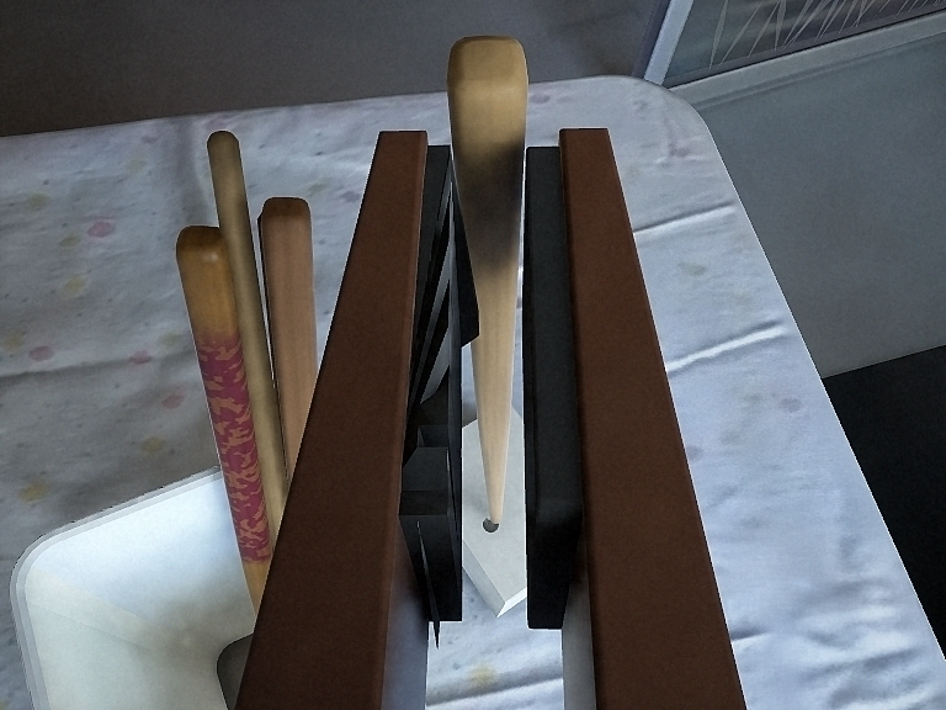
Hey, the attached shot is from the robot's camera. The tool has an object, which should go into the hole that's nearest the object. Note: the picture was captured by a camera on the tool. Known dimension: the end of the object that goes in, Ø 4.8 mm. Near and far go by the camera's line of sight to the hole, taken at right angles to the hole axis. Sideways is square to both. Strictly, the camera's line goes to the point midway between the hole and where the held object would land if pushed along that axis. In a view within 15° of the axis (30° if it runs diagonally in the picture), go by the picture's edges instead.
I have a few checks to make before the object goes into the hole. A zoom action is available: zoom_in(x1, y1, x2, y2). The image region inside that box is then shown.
zoom_in(440, 440, 570, 570)
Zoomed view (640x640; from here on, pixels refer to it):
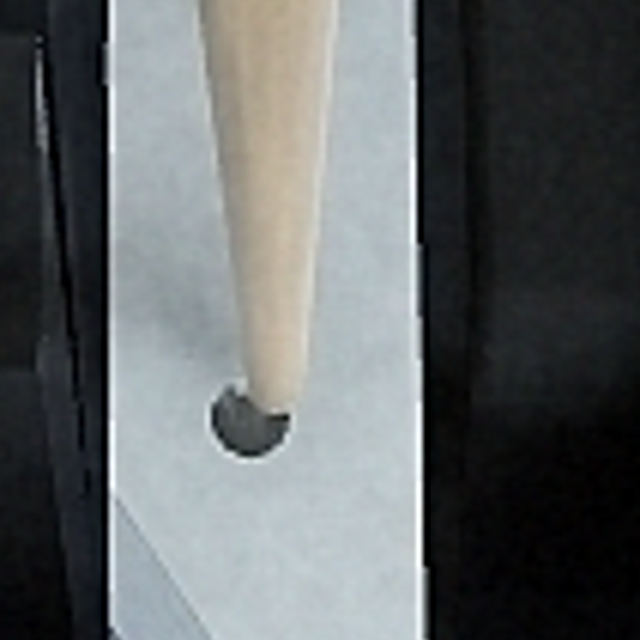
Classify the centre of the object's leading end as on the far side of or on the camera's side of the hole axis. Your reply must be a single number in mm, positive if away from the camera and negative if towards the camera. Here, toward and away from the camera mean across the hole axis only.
+2.1
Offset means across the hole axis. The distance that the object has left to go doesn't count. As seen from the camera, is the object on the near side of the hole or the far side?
far
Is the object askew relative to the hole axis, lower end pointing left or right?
right
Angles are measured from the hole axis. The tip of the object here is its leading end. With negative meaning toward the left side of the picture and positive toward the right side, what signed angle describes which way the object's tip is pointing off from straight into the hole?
+3°
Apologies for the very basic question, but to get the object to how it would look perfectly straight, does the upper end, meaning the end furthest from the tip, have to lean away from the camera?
Yes
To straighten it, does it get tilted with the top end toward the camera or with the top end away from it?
Top away
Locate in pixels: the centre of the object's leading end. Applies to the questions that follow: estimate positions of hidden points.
(275, 386)
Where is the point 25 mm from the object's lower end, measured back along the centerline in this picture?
(274, 329)
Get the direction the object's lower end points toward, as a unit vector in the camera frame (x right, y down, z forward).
[0.03, 0.35, 0.94]
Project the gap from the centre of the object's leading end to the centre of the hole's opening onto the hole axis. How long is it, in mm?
3.3 mm
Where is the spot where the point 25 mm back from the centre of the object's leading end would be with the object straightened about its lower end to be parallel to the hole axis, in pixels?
(309, 291)
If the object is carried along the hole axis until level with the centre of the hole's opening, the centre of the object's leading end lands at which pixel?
(271, 397)
